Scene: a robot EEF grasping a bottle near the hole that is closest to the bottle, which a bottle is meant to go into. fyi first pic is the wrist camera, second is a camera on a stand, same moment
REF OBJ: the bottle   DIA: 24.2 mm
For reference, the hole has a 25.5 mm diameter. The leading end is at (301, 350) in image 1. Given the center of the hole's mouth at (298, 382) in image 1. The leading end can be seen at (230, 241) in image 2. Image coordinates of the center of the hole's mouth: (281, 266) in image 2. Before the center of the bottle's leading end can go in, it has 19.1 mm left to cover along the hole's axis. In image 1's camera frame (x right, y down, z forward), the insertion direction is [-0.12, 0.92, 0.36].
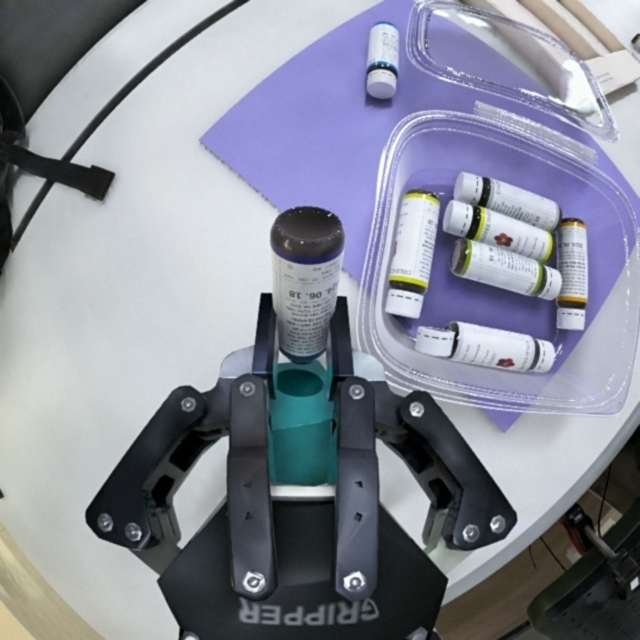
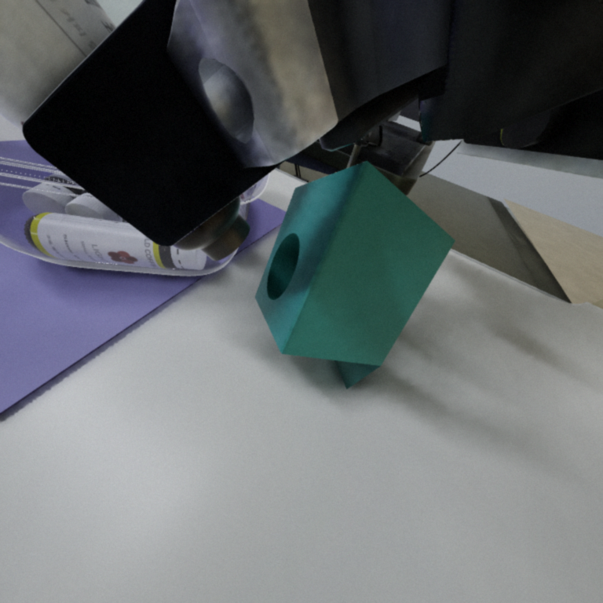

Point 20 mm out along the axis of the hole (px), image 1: (301, 346)
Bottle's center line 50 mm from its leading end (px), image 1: (305, 270)
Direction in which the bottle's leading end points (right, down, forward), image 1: [-0.07, 0.63, 0.77]
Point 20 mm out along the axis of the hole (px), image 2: (225, 245)
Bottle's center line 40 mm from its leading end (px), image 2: (52, 62)
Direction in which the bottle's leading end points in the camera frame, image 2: [0.48, 0.53, 0.70]
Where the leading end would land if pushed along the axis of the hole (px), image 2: (283, 262)
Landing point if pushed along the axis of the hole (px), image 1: (298, 384)

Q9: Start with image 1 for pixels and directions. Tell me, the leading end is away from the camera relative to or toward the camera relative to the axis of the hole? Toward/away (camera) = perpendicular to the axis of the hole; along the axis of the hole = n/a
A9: Toward

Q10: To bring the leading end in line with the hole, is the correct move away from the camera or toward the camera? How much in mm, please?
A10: Away, 2.0 mm

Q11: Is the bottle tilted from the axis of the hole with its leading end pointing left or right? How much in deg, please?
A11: Right, 2°

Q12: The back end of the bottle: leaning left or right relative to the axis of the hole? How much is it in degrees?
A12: Left, 2°

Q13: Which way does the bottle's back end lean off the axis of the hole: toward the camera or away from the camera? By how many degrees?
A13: Toward, 29°

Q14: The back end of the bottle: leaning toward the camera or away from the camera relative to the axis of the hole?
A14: Toward

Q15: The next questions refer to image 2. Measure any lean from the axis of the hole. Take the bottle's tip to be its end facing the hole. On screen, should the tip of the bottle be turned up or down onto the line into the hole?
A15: up

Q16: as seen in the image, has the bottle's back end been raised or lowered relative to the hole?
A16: it's been raised.
